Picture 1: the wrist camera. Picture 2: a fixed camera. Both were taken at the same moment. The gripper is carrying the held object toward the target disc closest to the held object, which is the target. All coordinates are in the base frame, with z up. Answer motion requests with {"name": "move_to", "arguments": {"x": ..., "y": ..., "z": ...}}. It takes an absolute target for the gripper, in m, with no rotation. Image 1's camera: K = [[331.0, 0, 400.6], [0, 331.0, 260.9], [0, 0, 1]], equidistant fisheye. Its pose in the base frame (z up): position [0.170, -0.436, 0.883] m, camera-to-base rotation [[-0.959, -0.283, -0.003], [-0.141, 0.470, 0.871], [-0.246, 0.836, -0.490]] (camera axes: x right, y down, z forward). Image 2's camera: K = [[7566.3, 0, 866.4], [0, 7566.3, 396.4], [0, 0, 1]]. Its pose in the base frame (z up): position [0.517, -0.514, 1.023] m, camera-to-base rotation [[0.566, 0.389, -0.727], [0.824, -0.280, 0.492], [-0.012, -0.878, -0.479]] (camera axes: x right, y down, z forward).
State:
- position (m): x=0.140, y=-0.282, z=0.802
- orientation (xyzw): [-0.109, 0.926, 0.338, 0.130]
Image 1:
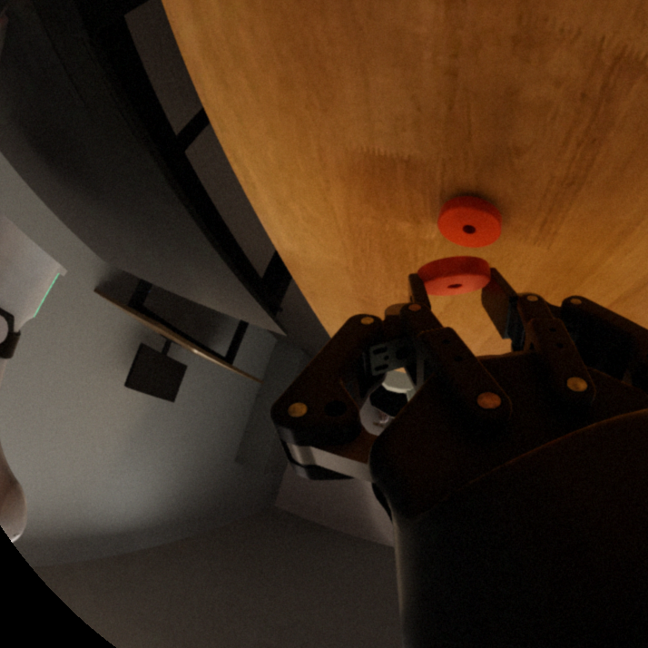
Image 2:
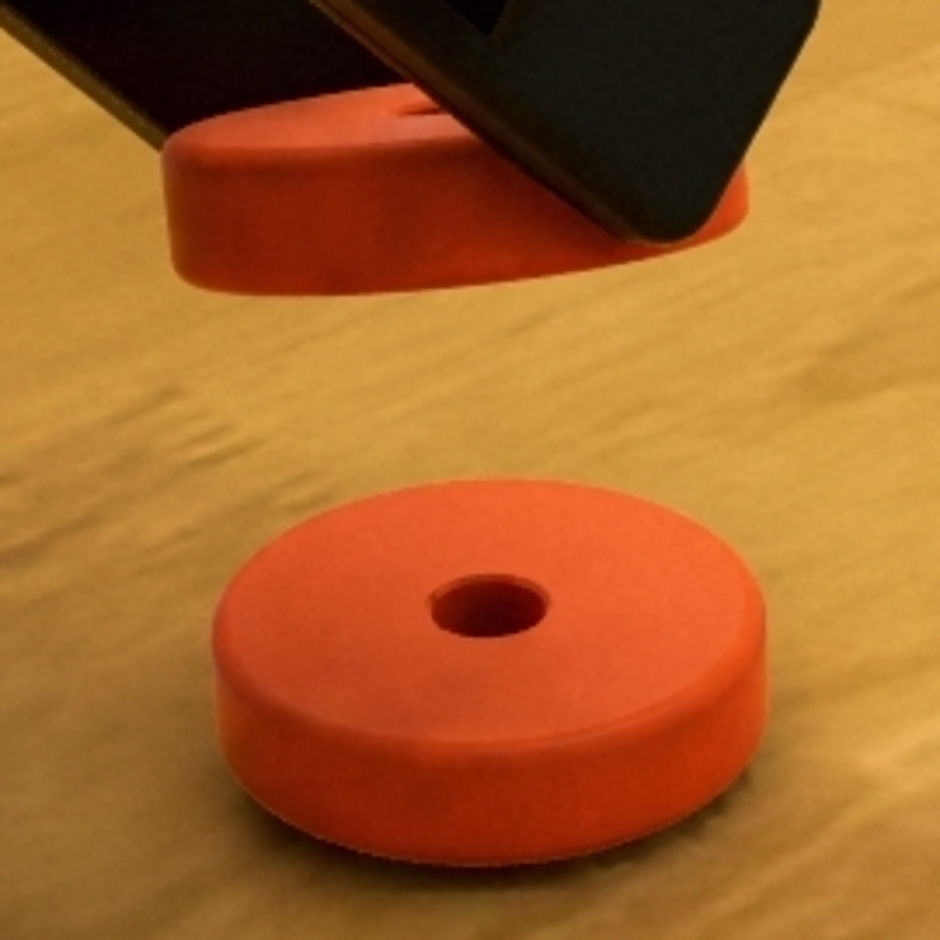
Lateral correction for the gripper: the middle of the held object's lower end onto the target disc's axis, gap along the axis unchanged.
{"name": "move_to", "arguments": {"x": 0.134, "y": -0.278, "z": 0.802}}
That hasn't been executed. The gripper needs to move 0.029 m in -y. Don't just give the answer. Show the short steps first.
Now at x=0.140, y=-0.282, z=0.802
Move by x=0.000, y=-0.029, z=0.000
x: 0.140 + 0.000 = 0.140
y: -0.282 - 0.029 = -0.311
z: 0.802 + 0.000 = 0.802
Answer: {"name": "move_to", "arguments": {"x": 0.140, "y": -0.311, "z": 0.802}}
